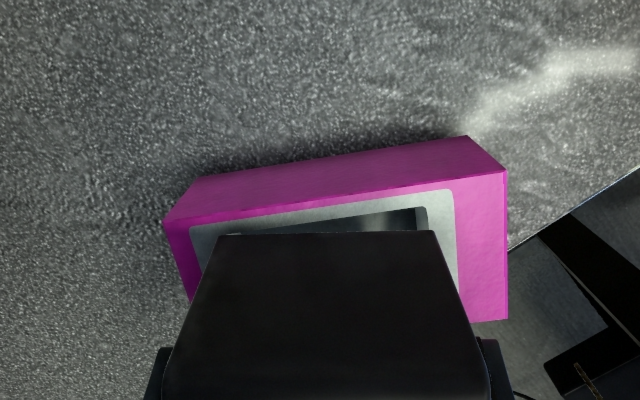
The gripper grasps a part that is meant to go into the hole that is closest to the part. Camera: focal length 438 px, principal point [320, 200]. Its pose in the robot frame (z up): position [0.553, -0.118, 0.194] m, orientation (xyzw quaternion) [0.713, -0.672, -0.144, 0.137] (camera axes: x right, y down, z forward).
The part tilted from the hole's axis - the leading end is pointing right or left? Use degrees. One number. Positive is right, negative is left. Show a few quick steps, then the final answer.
Leading end at [327, 279]
30 mm back along its center line: [327, 347]
If it were straight, that would be at [327, 339]
The difference has a component of 0.1 px right
At about 3.53 px/mm, that's 0.1 / 3.53 = 0.0 mm
Its back end leans asin(0.0 / 30) = 0° that way
Answer: 0
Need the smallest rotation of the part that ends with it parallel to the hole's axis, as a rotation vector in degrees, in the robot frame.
[0, 6, 0]
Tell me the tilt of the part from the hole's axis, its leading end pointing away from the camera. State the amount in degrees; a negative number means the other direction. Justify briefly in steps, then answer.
If it were straight, the part would be seen about 33° from end-on
It's seen about 39° from end-on
Its back end leans 39 - 33 = 6° away from the camera, so its leading end points toward the camera
Answer: -6
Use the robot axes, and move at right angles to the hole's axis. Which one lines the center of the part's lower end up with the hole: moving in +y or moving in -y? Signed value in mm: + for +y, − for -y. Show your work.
Move right ≈ 0.3 mm, along [0.05, -1.00, 0.00]
Move away from the camera ≈ -0.8 mm, along [-1.00, -0.05, 0.00]
y: 0.3 × -1.0 + -0.8 × -0.05 = -0.3 mm
Answer: -0.3
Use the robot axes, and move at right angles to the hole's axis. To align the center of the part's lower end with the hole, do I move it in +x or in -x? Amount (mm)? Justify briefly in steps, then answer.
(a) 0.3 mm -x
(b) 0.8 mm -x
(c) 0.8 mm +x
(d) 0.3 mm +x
Move right ≈ 0.3 mm, along [0.05, -1.00, 0.00]
Move away from the camera ≈ -0.8 mm, along [-1.00, -0.05, 0.00]
x: 0.3 × 0.05 + -0.8 × -1.0 = 0.8 mm
Answer: c
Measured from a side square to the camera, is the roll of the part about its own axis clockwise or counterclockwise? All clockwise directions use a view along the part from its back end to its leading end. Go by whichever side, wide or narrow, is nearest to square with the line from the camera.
Counterclockwise
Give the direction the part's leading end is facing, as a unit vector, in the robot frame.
[0.10, 0.01, -0.99]
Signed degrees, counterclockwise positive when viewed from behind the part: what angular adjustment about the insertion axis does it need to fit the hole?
+7
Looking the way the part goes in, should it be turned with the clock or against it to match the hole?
Against it
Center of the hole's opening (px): [328, 272]
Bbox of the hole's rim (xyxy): [215, 205, 435, 330]
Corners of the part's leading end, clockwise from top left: [217, 234], [436, 228], [427, 320], [234, 324]
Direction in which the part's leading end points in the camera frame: [0.02, -0.48, 0.88]
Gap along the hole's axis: 3.6 mm
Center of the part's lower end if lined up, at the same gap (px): [328, 277]
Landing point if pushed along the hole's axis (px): [327, 274]
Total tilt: 6°
